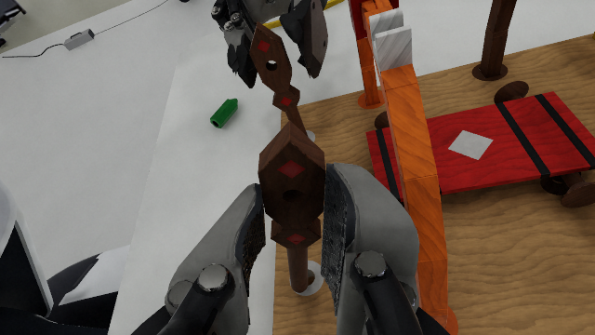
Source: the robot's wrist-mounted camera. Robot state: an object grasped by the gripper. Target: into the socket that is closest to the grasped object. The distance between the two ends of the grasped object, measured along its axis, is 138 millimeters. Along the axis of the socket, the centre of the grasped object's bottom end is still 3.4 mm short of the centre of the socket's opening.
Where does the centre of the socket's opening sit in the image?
(306, 277)
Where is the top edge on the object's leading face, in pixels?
(299, 279)
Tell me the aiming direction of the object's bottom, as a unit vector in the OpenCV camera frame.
[0.03, 0.65, 0.76]
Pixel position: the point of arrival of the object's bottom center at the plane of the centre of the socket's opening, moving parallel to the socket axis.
(301, 288)
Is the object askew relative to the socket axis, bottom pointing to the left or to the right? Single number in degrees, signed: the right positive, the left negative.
-15
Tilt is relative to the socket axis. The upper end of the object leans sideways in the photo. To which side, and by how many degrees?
Right, 15°
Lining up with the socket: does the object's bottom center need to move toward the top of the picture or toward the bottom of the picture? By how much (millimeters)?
Up, 6.7 mm
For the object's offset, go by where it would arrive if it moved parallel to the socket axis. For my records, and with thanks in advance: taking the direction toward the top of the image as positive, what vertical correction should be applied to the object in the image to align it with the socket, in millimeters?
+6.7 mm
